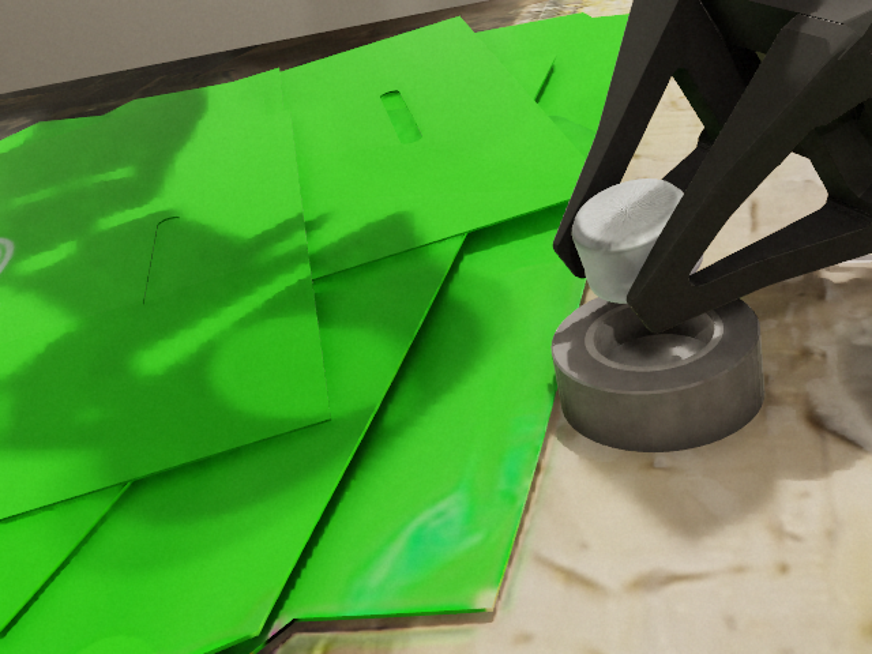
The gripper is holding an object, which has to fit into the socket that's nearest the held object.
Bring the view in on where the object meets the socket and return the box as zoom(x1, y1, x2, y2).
zoom(490, 170, 720, 400)
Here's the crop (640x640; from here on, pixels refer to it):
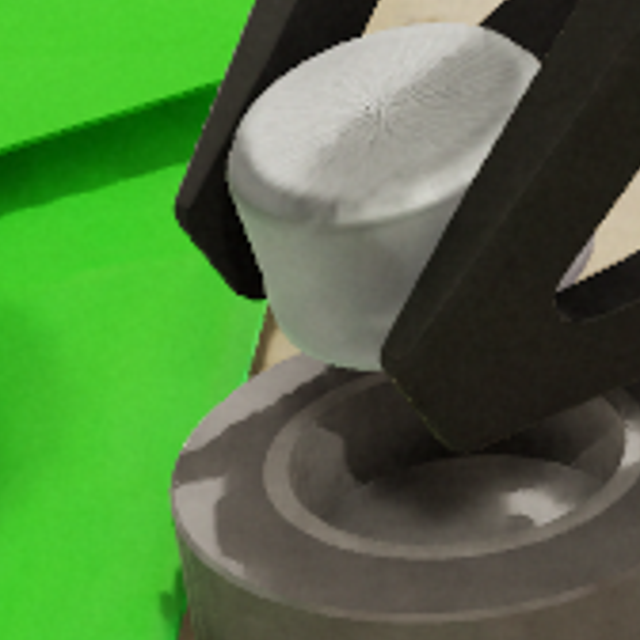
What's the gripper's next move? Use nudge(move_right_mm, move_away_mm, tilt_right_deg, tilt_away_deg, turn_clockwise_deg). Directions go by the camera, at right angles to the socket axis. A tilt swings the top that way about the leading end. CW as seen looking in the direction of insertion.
nudge(-0.2, -4.8, 9, 7, 0)
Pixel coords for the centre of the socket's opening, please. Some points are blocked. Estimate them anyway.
[454, 451]
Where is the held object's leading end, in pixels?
[431, 263]
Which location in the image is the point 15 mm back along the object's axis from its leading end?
[388, 138]
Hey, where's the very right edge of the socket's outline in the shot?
[626, 430]
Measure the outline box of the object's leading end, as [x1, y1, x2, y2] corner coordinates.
[273, 162, 595, 369]
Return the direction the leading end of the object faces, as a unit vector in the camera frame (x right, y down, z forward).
[0.37, 0.74, 0.55]
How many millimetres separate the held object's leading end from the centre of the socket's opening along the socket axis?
19 mm
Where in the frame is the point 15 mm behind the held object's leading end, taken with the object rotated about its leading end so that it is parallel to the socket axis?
[413, 123]
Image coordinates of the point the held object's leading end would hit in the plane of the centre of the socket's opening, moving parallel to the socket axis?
[453, 426]
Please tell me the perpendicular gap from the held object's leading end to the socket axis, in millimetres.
5 mm
